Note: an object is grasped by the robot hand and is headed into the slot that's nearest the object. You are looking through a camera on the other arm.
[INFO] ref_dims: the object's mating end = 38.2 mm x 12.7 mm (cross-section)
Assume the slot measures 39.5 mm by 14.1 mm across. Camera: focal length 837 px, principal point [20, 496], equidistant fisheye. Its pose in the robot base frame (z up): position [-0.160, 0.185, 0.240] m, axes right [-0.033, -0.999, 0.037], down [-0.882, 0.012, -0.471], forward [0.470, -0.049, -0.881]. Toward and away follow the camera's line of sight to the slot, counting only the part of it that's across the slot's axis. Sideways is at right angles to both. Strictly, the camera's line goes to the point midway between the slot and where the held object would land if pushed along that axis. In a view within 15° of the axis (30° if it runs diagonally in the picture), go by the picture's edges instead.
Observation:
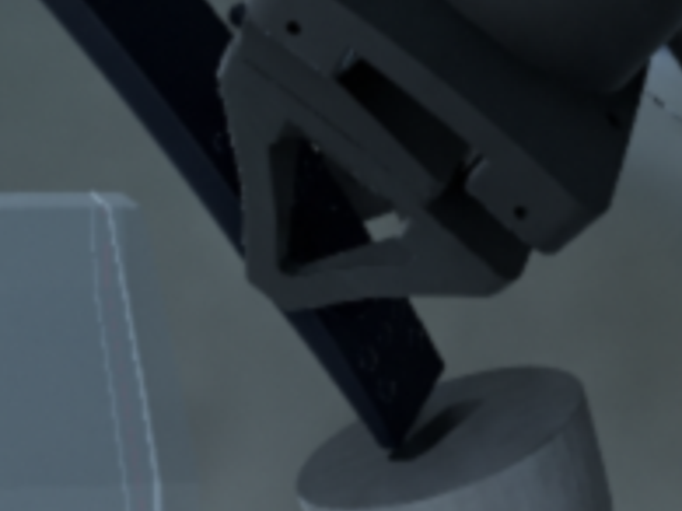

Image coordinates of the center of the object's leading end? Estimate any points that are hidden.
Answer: [412, 408]
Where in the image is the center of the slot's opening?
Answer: [436, 429]
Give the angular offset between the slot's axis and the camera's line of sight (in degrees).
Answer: 71
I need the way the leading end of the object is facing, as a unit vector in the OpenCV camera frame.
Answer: [0.64, 0.71, 0.30]
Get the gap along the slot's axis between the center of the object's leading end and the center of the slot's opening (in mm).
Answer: 6
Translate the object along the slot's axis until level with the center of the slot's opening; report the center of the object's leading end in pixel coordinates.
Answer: [419, 428]
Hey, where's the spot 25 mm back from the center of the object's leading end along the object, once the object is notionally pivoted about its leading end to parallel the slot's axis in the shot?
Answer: [383, 330]
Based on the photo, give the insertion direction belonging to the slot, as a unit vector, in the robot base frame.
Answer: [-0.69, -0.45, -0.57]
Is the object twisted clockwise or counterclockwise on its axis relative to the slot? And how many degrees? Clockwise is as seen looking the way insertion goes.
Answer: 6° counterclockwise
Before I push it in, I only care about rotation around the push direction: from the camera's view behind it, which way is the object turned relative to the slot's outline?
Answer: Counterclockwise
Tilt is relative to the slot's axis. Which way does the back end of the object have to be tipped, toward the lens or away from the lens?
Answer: Away from the lens
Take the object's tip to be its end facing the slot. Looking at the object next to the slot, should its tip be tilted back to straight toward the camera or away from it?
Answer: Its tip should be tilted back toward the camera.
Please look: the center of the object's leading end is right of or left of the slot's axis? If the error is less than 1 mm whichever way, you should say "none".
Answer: Left
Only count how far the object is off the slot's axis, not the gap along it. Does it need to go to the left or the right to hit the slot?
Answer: right
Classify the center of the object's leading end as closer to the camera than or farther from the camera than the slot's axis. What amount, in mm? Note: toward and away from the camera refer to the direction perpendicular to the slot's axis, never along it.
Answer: Hard to tell from this view: probably between 2 mm closer and 12 mm farther. A closer look or another angle would help.
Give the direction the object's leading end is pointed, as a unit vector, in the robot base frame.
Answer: [-0.50, -0.64, -0.58]
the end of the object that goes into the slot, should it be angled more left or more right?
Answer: left
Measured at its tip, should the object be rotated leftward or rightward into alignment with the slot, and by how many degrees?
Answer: Leftward, 9°
